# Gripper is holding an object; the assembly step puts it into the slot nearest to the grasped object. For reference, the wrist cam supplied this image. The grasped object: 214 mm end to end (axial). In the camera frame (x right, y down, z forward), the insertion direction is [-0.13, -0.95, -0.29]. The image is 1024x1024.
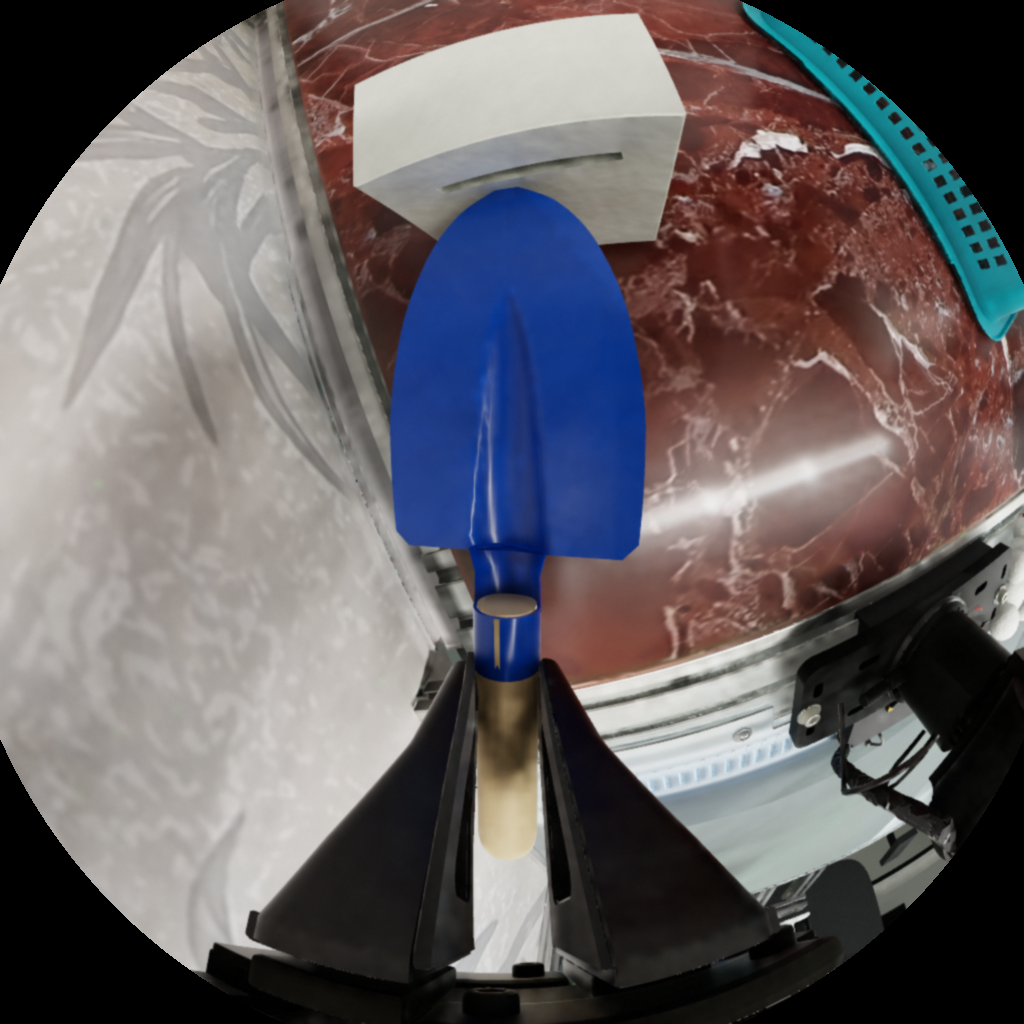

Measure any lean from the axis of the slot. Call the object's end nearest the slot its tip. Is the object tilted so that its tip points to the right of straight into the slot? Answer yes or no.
yes
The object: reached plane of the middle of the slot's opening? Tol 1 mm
yes
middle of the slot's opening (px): (528, 170)
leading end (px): (506, 189)
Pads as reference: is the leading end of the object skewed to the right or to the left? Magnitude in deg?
1° right
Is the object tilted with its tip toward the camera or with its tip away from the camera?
It's tilted 7° with its tip away from the camera.
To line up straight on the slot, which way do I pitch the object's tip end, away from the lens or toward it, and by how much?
Toward the lens, 7°
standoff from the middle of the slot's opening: 0.5 mm
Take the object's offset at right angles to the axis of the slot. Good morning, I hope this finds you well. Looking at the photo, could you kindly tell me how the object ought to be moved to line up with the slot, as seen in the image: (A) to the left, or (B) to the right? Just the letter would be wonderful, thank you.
B
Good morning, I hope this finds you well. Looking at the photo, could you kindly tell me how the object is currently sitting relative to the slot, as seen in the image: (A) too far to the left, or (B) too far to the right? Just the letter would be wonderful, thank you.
A
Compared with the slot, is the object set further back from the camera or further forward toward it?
Further back
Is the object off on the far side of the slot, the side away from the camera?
Yes
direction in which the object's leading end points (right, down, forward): [0.00, -0.98, -0.18]
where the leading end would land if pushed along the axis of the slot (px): (506, 188)
